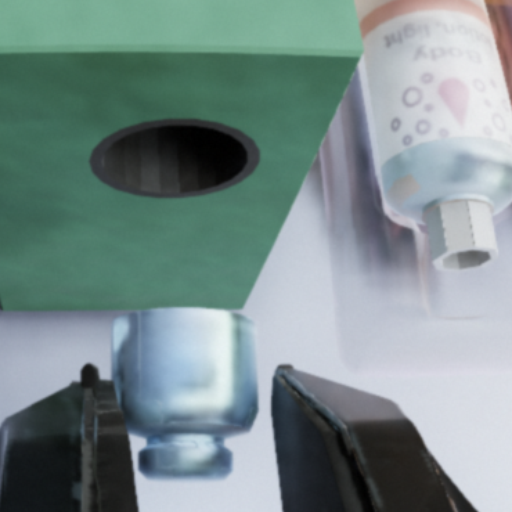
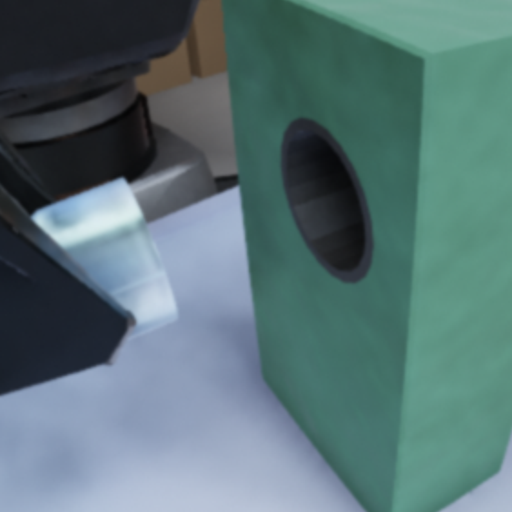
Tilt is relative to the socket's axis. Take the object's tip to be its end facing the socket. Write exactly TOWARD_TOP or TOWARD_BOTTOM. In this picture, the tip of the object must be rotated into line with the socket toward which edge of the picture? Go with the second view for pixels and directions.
TOWARD_BOTTOM

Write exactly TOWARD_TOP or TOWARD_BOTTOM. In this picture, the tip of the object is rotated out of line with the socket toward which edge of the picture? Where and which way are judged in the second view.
TOWARD_TOP

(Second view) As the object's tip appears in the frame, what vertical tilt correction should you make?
Tip tilted down

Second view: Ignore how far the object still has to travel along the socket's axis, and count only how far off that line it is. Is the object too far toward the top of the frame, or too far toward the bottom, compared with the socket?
Too far toward the top

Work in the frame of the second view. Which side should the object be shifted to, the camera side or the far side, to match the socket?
The far side, 0.9 mm.

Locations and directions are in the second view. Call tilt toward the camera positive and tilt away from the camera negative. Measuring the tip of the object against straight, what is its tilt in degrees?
+3°

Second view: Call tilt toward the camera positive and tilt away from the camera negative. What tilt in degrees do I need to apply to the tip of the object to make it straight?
-3°
